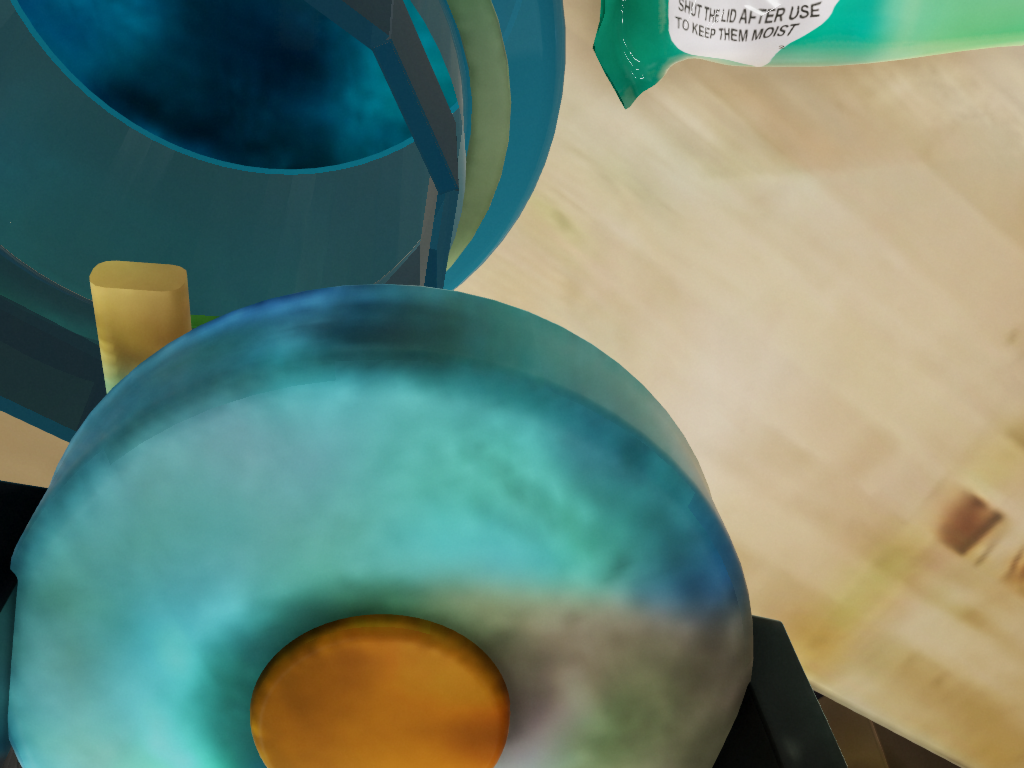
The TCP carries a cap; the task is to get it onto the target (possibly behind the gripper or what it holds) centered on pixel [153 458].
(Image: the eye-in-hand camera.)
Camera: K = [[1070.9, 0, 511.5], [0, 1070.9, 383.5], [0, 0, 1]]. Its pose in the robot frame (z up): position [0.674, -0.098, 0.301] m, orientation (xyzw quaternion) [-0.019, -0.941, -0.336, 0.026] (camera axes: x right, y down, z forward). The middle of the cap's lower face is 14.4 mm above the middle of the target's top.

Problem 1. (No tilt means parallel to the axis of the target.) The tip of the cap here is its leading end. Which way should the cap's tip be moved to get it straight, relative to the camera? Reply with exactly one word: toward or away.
toward
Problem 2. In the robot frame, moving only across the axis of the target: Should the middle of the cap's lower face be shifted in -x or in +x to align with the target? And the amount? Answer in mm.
25.3 mm +x
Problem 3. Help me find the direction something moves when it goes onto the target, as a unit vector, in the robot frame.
[0.00, 0.00, -1.00]
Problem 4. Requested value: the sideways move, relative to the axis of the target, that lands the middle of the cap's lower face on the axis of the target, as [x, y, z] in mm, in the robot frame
[25.3, -7.3, 0.0]
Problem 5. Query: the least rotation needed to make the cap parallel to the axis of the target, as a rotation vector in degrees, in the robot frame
[-13, 2, 0]
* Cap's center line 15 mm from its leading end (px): (385, 691)
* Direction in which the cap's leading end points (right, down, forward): [-0.09, -0.44, 0.89]
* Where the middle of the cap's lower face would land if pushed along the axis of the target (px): (391, 492)
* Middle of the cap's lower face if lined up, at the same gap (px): (124, 558)
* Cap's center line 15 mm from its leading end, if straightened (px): (383, 716)
